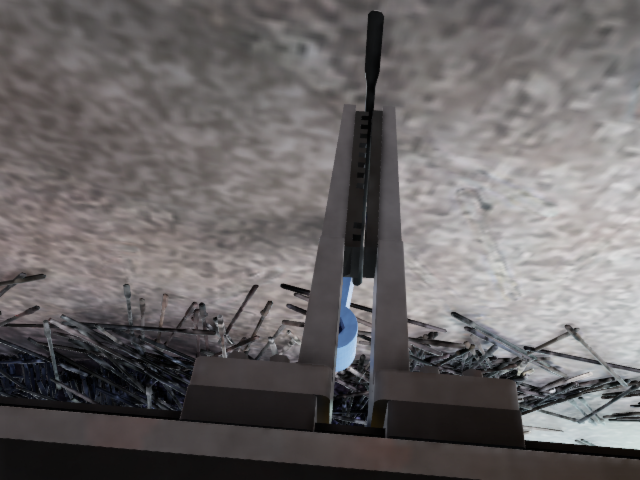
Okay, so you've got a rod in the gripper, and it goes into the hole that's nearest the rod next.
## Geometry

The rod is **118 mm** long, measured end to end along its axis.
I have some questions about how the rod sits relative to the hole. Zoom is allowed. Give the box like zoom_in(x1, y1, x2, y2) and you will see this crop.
zoom_in(290, 230, 410, 350)
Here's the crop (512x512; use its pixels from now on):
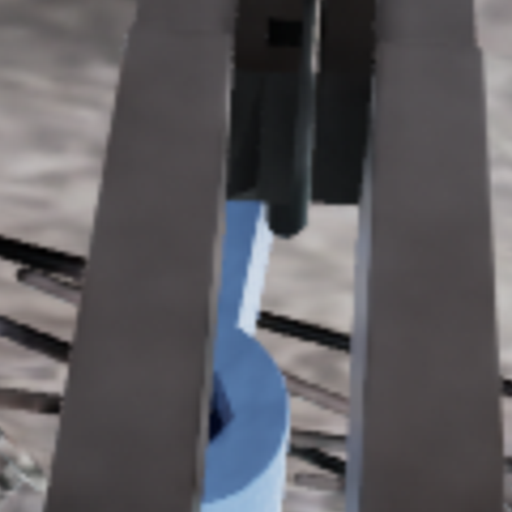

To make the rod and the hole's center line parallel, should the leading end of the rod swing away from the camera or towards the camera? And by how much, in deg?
Hard to tell from this view: probably between 29 degrees towards and 36 degrees away. I'd look again from closer, or from another side.

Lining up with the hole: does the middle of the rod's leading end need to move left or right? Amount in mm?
Left, 8.8 mm

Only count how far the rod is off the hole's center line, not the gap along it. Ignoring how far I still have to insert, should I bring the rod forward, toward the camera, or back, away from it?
I should bring it forward.

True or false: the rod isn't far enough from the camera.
False
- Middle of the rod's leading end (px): (284, 231)
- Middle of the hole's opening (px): (185, 407)
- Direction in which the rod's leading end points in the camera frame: [0.00, 0.65, 0.76]
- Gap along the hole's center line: 22.0 mm
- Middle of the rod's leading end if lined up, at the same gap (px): (185, 322)
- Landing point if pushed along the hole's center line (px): (277, 322)
